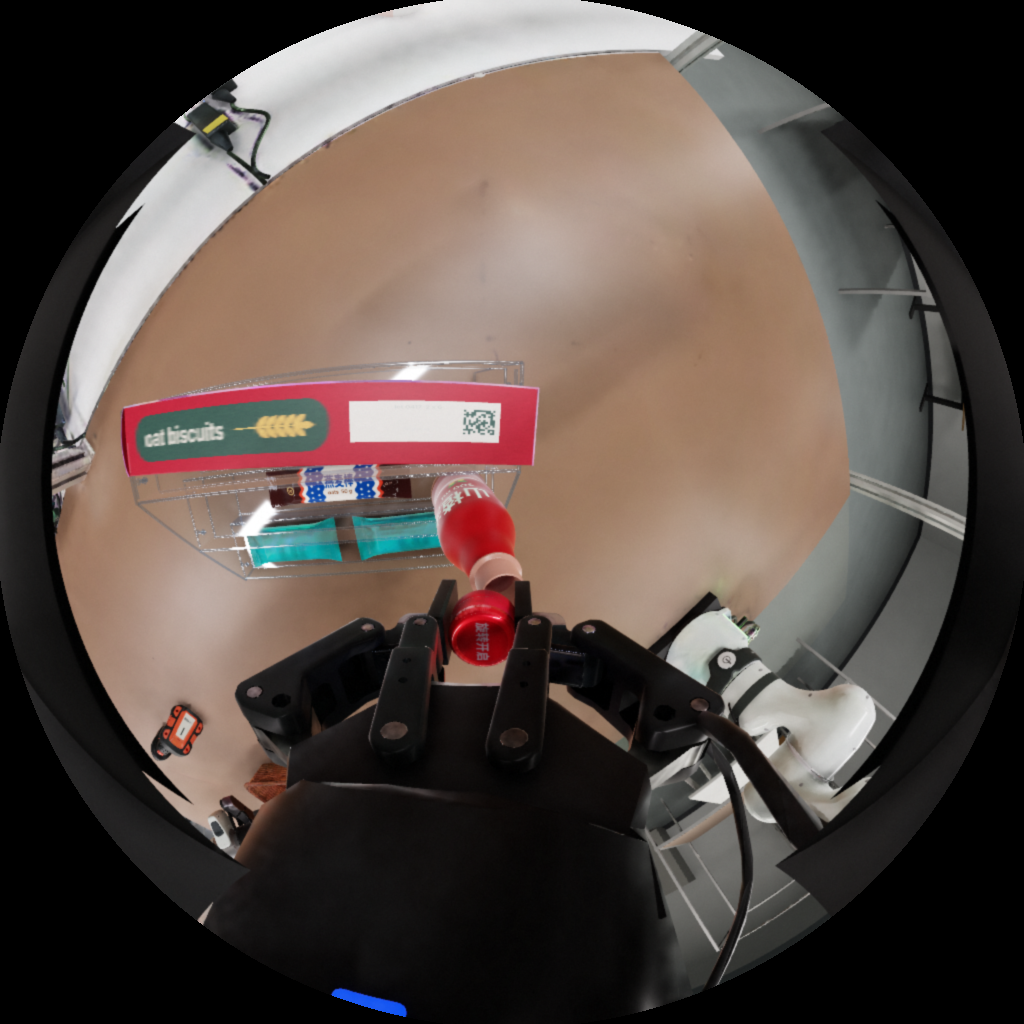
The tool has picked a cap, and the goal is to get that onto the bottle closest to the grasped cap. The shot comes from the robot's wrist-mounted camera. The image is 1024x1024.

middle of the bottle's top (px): (504, 594)
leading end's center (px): (484, 617)
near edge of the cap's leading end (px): (474, 589)
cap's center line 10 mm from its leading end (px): (483, 629)
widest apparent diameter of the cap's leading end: 65 px
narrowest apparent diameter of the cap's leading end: 55 px
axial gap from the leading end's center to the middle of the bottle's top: 19 mm
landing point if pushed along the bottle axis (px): (476, 594)
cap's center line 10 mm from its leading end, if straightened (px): (489, 631)
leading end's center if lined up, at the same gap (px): (514, 617)
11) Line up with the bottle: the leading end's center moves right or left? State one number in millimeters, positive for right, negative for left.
12
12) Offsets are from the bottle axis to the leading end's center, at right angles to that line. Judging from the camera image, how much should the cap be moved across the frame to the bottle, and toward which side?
12 mm toward the right
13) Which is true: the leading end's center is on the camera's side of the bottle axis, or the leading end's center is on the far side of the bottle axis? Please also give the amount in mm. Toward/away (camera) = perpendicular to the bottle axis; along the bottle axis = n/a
6 mm to the camera's side
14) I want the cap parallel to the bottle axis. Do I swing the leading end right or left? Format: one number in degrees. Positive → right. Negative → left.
-10.8
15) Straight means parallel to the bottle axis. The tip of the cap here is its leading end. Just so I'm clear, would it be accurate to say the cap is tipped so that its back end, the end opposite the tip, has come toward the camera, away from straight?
Yes
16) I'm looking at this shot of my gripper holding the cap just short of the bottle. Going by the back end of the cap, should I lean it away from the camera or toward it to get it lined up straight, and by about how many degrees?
Away from the camera, 10.7°
